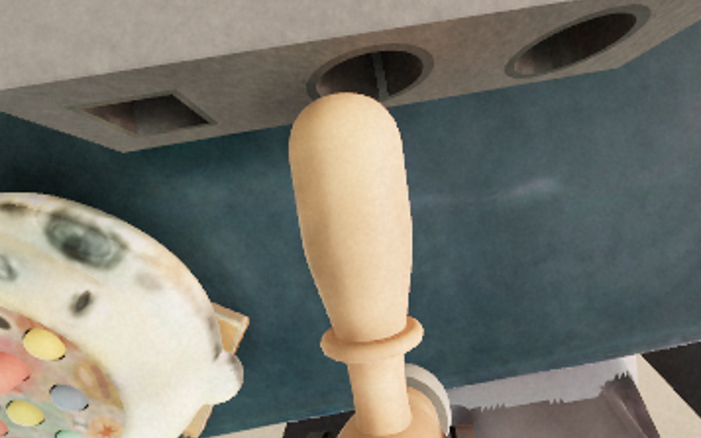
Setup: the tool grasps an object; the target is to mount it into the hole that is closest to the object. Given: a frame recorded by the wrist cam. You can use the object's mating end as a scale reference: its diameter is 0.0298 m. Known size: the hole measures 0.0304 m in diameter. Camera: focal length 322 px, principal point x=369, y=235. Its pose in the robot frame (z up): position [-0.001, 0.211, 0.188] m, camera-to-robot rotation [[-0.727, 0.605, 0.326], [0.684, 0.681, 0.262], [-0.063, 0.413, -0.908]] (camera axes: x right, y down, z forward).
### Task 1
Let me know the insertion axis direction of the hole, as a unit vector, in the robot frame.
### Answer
[-0.47, -0.81, -0.36]

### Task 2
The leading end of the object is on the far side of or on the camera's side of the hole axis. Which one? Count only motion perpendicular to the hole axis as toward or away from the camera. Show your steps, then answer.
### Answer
Leading end at x=338, y=99, hole at x=369, y=81
Gap along the axis ≈ 5.8 mm
Pushed straight in, it lands at x=334, y=77
Its miss has a component of 10.7 px towards the camera
Scale that way ≈ 1.63 px/mm
Offset = 10.7 / 1.63 = 6.6 mm
So: camera's side

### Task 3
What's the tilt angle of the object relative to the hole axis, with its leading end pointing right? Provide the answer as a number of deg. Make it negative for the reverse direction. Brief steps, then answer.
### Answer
Leading end at x=338, y=99
50 mm back along its center line: x=364, y=284
If it were straight, that would be at x=374, y=282
The difference has a component of 9.6 px left
At about 3.66 px/mm, that's 9.6 / 3.66 = 2.6 mm
Its back end leans asin(2.6 / 50) = 3° that way, so its leading end points right
So: +3

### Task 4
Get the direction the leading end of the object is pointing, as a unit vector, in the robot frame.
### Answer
[-0.51, -0.78, -0.36]

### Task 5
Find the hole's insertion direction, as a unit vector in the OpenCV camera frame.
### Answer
[-0.19, -0.98, -0.04]

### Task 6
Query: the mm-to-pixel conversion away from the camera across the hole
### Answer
1.5

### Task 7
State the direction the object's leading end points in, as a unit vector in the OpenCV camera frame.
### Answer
[-0.14, -0.99, -0.04]

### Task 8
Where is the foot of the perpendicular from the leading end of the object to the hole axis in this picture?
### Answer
x=373, y=101
